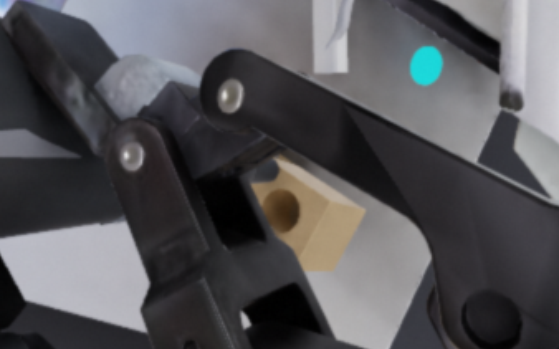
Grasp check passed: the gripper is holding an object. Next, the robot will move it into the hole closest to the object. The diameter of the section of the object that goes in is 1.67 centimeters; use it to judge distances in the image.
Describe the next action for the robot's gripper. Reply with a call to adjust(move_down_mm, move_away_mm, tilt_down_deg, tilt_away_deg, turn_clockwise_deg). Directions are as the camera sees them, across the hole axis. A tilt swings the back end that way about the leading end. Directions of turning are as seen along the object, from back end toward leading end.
adjust(14.9, -1.5, -4, 3, 0)
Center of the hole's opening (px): [280, 210]
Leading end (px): [268, 169]
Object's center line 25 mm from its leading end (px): [238, 165]
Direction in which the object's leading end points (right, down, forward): [0.47, 0.25, 0.85]
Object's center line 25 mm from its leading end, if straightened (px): [237, 160]
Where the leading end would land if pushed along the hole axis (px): [285, 175]
